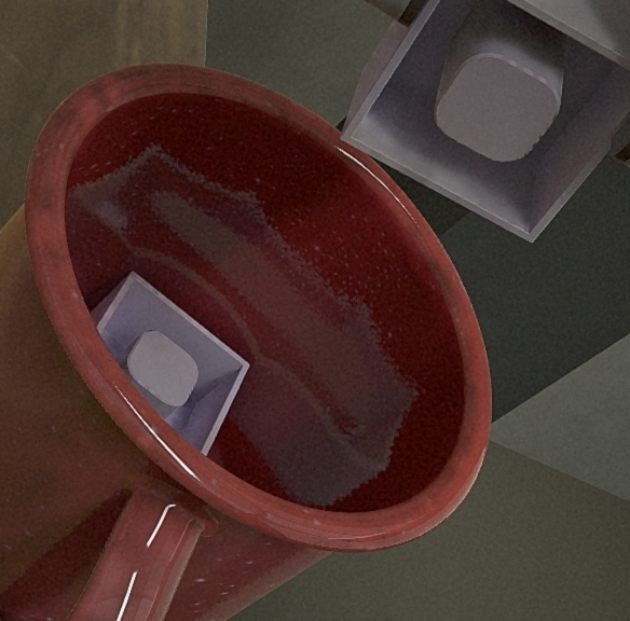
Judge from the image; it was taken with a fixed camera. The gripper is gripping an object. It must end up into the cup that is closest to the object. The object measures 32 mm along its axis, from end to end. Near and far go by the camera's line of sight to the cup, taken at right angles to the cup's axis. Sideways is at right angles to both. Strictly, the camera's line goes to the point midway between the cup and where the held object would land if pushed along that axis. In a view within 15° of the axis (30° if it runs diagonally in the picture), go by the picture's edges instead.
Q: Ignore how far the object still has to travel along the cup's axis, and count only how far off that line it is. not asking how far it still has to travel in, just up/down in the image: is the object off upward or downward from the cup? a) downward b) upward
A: a
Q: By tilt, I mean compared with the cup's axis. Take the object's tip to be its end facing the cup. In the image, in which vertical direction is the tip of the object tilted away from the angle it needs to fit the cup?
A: Down
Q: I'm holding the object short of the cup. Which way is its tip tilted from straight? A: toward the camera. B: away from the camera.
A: B
